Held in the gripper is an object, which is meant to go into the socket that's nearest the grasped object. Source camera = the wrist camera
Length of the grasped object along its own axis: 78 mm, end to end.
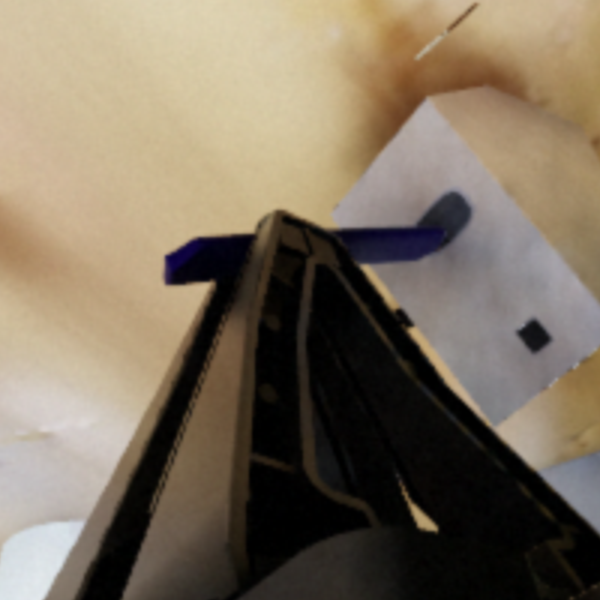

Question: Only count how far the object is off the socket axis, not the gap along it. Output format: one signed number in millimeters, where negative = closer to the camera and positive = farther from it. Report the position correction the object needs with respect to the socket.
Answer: -4
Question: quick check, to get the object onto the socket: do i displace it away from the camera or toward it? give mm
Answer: toward the camera, 4 mm
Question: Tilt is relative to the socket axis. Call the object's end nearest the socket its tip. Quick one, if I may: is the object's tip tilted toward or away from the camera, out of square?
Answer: Away
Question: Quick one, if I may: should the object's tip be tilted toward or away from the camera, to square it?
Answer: Toward
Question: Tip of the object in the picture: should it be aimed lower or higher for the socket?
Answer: higher
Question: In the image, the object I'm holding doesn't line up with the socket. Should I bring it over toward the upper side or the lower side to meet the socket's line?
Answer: upper
